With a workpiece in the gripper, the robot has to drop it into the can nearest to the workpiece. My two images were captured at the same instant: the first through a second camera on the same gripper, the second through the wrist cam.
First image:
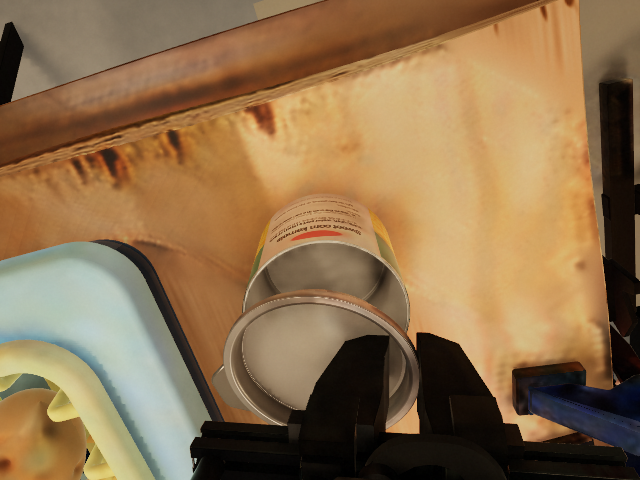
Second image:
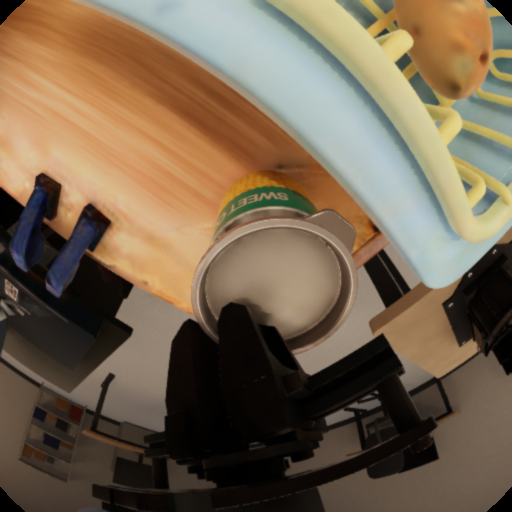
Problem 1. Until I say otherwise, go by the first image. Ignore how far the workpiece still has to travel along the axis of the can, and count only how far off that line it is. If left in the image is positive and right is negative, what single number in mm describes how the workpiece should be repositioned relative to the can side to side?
-1.2 mm
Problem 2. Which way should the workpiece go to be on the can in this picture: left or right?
right
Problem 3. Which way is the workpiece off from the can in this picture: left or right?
left
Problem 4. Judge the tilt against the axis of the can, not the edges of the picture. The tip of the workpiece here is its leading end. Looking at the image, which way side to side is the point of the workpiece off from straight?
Right
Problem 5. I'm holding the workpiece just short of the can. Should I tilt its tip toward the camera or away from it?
Away from the camera.
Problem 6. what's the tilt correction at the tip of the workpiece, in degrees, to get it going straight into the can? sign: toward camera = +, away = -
-9°
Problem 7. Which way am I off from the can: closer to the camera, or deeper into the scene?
Deeper into the scene.
